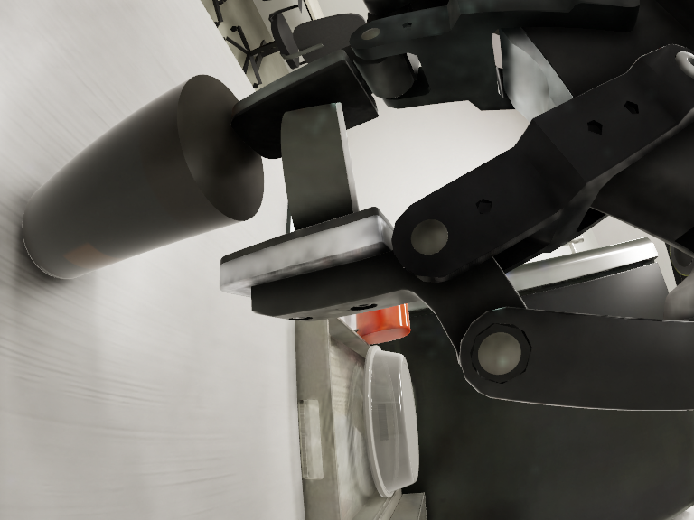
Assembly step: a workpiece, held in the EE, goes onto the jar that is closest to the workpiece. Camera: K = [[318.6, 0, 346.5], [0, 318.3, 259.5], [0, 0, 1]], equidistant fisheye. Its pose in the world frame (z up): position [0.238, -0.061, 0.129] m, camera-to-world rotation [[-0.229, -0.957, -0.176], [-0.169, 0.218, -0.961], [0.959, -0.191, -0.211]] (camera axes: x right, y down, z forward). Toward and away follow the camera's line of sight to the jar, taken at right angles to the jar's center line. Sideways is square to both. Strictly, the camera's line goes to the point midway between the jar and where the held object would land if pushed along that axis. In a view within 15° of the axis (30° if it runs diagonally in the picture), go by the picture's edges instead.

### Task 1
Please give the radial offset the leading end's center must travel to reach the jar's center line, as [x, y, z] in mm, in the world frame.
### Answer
[16.6, 5.0, 0.0]
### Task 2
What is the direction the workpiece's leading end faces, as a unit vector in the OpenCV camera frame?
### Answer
[-0.99, 0.15, 0.05]
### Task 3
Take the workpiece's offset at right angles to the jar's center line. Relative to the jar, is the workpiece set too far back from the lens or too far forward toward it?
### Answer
Too far back from the lens, 1.9 mm.
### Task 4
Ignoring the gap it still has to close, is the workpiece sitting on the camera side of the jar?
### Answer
No
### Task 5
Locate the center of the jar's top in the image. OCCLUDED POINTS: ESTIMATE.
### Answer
(228, 145)
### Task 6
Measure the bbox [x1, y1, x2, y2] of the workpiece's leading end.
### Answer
[280, 111, 318, 271]
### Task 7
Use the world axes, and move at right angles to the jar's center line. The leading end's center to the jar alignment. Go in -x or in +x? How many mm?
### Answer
16.6 mm +x
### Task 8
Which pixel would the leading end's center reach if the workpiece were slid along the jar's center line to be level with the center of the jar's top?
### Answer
(251, 205)
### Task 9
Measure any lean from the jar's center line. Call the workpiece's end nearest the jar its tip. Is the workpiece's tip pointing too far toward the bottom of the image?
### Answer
No
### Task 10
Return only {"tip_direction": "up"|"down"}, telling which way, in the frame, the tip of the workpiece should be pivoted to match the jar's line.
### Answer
{"tip_direction": "down"}
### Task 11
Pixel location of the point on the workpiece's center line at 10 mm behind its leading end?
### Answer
(341, 184)
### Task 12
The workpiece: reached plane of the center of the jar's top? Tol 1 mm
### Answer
No
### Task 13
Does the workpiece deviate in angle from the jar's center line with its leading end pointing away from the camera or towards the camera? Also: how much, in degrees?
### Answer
7.9° towards
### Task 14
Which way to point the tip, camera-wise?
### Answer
Away from the camera.
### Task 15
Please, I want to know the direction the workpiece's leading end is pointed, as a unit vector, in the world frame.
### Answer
[0.07, 0.15, -0.99]
